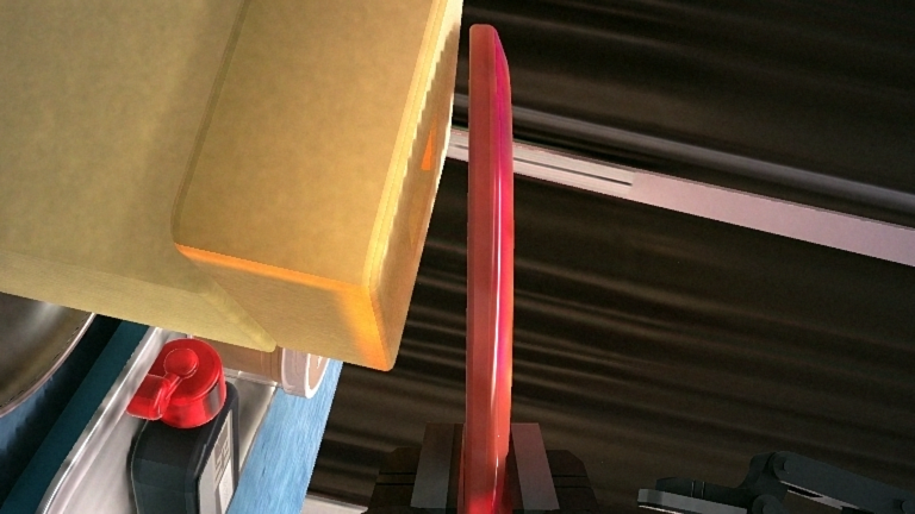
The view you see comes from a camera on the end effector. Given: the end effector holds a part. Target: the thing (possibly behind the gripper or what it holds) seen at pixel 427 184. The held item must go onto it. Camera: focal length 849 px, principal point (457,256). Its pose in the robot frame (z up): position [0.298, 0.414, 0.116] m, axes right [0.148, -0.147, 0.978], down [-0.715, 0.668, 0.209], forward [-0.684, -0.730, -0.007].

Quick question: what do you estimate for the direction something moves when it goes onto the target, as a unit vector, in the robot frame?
[0.00, 0.00, -1.00]

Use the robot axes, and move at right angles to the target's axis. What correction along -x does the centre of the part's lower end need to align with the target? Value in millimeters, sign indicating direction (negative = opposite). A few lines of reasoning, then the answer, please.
Move down in the image ≈ -16.8 mm, along [-0.75, 0.66, 0.00]
Move farther from the camera ≈ 5.4 mm, along [-0.66, -0.75, 0.00]
x: -16.8 × -0.75 + 5.4 × -0.66 = 9.0 mm
Answer: -9.0

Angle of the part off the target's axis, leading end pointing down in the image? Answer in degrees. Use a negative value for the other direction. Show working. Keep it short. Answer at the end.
Leading end at (467,277)
10 mm back along its center line: (517,278)
If it were straight, that would be at (515,288)
The difference has a component of 9.9 px up in the image
At about 4.97 px/mm, that's 9.9 / 4.97 = 2.0 mm
Its tail end leans asin(2.0 / 10) = 12° that way, so its leading end points down in the image
Answer: +12

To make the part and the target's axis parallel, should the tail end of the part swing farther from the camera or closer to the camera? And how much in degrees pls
0°

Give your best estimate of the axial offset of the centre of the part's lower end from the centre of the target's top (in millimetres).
12.0

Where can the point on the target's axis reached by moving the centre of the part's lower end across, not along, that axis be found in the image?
(484,196)

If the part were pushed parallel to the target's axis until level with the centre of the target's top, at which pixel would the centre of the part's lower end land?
(408,265)

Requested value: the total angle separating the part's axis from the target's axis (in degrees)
11
